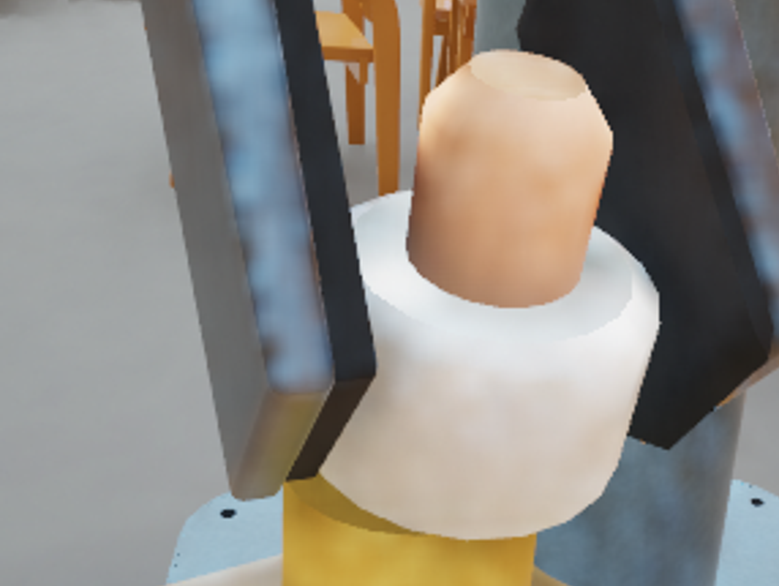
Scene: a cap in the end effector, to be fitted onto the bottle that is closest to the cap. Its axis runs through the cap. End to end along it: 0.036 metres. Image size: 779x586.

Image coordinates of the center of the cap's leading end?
(464, 420)
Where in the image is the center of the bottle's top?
(416, 459)
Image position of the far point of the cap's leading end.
(470, 327)
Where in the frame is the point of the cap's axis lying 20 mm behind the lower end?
(496, 247)
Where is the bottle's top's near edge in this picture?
(408, 536)
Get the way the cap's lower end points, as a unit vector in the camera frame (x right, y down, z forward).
[-0.21, 0.81, 0.55]
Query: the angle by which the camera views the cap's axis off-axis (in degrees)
50°
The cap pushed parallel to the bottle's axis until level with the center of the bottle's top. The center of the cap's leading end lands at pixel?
(461, 454)
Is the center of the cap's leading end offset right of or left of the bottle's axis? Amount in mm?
Right, 4.3 mm
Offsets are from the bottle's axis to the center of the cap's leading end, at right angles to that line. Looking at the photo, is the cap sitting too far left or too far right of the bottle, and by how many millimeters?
Too far right, 4.3 mm
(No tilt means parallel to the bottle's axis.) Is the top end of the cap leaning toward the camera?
Yes
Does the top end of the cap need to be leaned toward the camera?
No
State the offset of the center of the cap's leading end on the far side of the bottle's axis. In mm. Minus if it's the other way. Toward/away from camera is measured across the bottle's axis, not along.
1.6
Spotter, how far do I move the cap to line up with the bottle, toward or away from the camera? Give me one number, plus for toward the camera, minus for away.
+1.6 mm
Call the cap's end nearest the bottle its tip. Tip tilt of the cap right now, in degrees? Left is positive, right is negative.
+4°
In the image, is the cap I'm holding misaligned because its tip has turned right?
No
